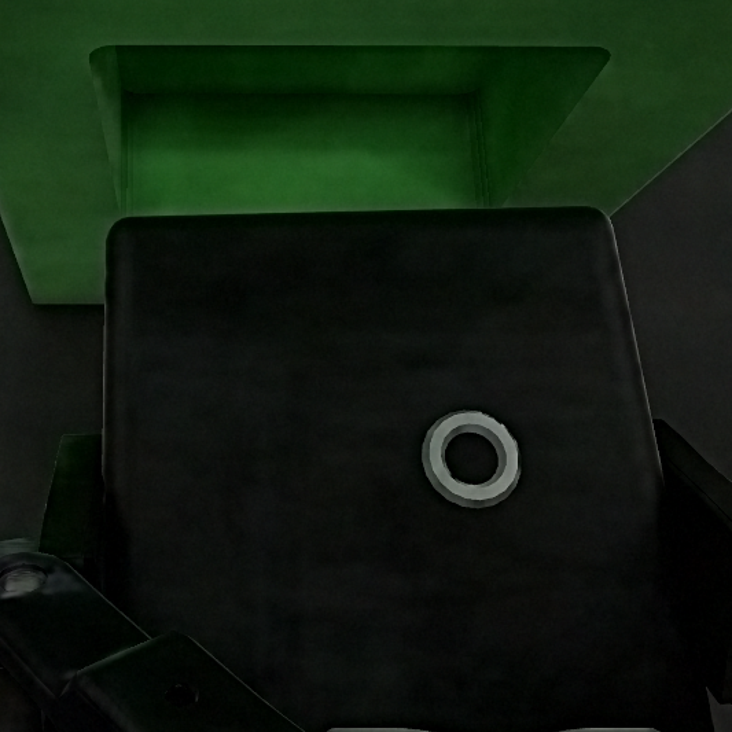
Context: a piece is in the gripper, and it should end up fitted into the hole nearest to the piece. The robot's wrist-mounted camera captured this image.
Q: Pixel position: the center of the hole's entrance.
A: x=325, y=150
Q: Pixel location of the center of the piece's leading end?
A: x=336, y=300
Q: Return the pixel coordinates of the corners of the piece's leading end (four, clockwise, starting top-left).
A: x=112, y=209, x=626, y=197, x=496, y=365, x=129, y=374
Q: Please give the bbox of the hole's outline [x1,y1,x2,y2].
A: [90, 44, 638, 223]
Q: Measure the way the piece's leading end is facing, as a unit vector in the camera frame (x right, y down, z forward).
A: [-0.02, -0.91, 0.42]
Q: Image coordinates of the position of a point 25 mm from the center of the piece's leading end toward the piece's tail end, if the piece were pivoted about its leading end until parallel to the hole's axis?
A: x=344, y=444
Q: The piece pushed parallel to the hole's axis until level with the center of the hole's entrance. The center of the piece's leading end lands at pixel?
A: x=330, y=171
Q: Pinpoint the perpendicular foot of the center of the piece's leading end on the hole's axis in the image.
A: x=332, y=285
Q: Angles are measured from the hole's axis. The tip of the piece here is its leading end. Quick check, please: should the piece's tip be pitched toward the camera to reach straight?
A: Yes
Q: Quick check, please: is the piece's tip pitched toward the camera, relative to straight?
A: No
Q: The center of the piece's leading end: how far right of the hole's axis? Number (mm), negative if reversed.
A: 0.6
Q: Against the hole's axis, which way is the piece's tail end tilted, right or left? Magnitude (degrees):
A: 2 degrees right
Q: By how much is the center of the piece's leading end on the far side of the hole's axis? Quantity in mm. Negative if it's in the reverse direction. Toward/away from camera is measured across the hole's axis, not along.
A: 9.5
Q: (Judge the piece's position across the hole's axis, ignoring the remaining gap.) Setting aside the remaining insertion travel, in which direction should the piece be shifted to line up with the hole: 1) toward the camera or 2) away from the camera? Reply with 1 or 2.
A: 1
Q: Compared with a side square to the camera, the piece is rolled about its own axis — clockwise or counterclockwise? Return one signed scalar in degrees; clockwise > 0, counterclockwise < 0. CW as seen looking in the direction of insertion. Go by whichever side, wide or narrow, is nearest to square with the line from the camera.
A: 10
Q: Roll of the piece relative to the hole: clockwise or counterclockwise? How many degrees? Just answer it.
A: 1 degree counterclockwise
